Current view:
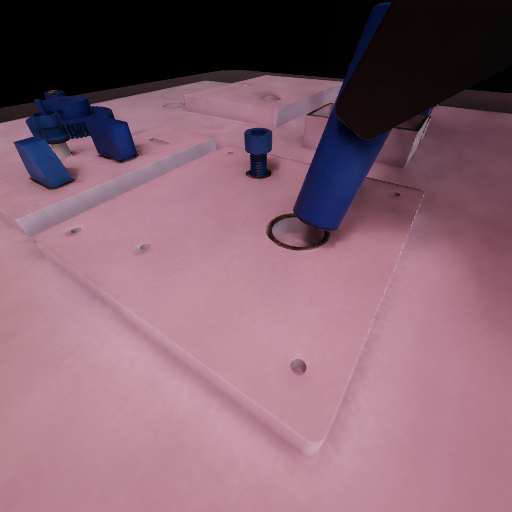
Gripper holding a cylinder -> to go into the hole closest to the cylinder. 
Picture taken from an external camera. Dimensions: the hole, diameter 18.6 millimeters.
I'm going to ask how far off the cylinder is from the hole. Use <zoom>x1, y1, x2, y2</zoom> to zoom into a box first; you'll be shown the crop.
<zoom>230, 90, 460, 320</zoom>
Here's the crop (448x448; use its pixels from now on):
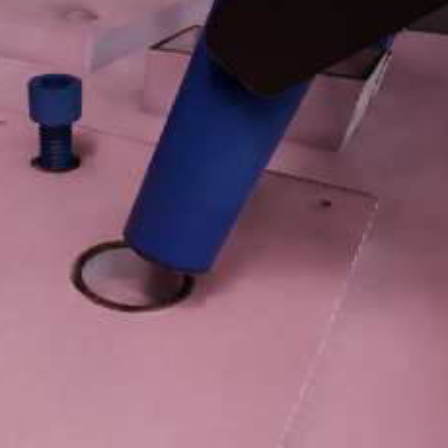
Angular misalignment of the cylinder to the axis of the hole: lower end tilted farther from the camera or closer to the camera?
closer
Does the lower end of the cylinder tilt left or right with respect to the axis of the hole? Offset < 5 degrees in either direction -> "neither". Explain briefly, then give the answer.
Lower end at (166, 249)
20 mm back along its center line: (223, 127)
If it were straight, that would be at (186, 126)
The difference has a component of 37.9 px right
At about 7.42 px/mm, that's 37.9 / 7.42 = 5.1 mm
Its top leans asin(5.1 / 20) = 15° that way, so its lower end points left
Final answer: left
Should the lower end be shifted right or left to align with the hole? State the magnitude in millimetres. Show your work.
Lower end at (166, 249), hole at (132, 273)
Gap along the axis ≈ 8.6 mm
Pushed straight in, it lands at (159, 291)
Its miss has a component of 29.7 px right
Scale that way ≈ 5.68 px/mm
Offset = 29.7 / 5.68 = 5.2 mm
Final answer: 5.2 mm left
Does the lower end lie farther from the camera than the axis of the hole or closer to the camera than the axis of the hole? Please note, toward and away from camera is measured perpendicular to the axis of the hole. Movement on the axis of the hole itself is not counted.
closer
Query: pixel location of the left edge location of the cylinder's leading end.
(121, 233)
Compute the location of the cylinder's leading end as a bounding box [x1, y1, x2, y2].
[121, 226, 212, 276]
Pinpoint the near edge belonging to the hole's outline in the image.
(126, 305)
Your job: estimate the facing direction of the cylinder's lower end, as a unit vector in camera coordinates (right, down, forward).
[-0.27, 0.78, 0.57]
